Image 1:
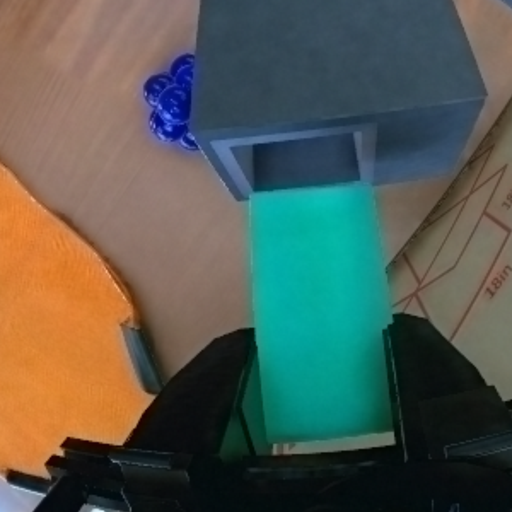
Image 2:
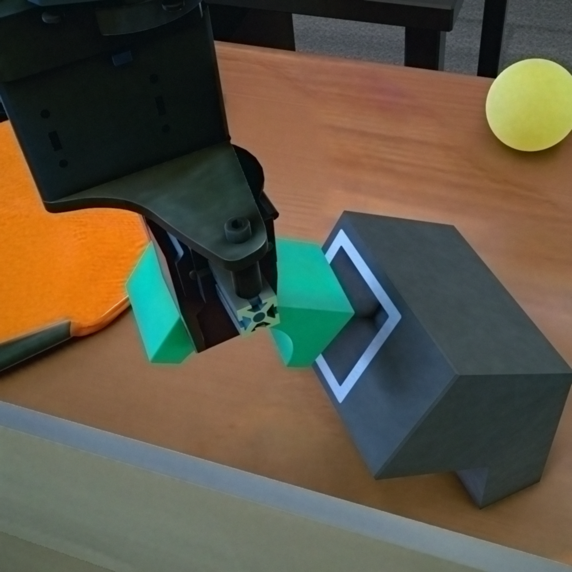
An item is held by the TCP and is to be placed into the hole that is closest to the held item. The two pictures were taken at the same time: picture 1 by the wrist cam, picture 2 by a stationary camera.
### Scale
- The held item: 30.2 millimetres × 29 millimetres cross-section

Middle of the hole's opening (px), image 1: x=301, y=165
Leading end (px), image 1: x=311, y=209
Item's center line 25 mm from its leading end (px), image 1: x=319, y=298
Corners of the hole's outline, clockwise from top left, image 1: x=228, y=146, x=361, y=131, x=360, y=180, x=253, y=192
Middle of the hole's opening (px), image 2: x=340, y=315
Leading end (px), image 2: x=314, y=305
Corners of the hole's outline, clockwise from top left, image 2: x=341, y=244, x=389, y=316, x=340, y=387, x=298, y=314
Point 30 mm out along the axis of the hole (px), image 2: x=270, y=312
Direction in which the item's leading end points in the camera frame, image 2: [0.79, 0.08, 0.61]
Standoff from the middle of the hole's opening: 16.0 mm
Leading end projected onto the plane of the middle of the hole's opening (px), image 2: x=351, y=307
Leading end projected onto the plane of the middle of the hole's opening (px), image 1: x=306, y=156
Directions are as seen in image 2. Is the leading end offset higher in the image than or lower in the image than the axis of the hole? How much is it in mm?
Higher, 2.9 mm
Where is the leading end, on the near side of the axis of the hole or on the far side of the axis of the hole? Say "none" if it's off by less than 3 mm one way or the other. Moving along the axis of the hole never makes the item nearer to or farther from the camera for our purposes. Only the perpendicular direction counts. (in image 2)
Near side
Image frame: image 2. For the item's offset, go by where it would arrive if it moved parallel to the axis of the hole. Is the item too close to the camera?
Yes.
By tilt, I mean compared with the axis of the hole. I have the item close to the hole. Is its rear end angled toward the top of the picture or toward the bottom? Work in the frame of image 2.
Top
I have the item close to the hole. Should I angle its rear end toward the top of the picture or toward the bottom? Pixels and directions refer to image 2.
Bottom
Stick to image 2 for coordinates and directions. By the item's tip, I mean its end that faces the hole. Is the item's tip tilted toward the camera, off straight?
No.
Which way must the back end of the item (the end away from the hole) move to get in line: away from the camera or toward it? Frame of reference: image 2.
Away from the camera
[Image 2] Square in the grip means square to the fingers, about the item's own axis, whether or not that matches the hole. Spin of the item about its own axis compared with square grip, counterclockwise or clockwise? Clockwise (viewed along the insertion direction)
Clockwise
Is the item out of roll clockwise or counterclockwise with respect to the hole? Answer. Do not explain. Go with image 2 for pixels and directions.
Clockwise
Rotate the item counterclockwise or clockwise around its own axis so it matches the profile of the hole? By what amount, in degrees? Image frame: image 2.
Counterclockwise, 5°
